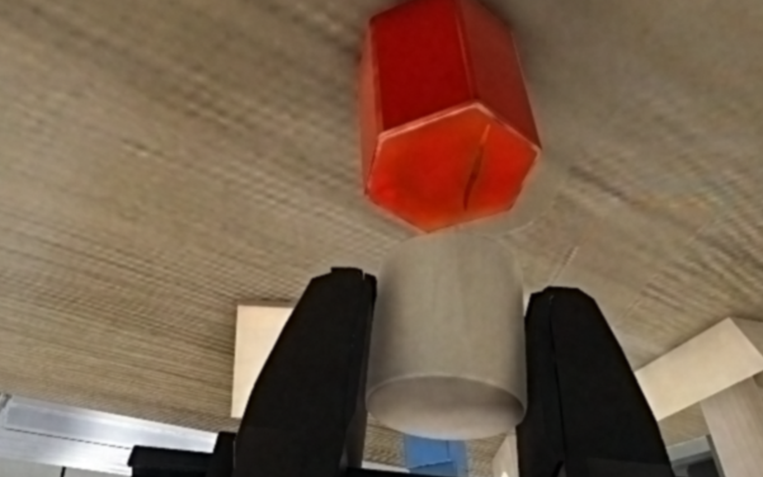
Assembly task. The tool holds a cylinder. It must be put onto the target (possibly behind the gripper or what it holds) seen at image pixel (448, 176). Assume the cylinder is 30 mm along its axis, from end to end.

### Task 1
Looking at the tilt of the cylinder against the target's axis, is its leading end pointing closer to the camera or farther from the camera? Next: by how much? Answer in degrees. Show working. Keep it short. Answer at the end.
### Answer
If it were straight, the cylinder would be seen about 58° from end-on
It's seen about 55° from end-on
Its tail end leans 58 - 55 = 3° closer to the camera, so its leading end points farther from the camera
=> Farther, 3°
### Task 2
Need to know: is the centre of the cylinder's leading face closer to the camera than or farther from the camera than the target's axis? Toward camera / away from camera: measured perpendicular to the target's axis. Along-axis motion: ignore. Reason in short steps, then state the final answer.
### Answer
Leading end at [449, 275], target at [448, 176]
Gap along the axis ≈ 25.0 mm
Pushed straight on, it lands at [436, 183]
Its miss has a component of 4.5 px farther from the camera
Scale that way ≈ 2.88 px/mm
Offset = 4.5 / 2.88 = 1.6 mm
=> Farther
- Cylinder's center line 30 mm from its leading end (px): [443, 411]
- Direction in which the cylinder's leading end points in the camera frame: [0.12, -0.82, 0.56]
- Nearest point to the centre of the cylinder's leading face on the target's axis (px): [462, 269]
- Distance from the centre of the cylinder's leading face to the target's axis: 3.3 mm
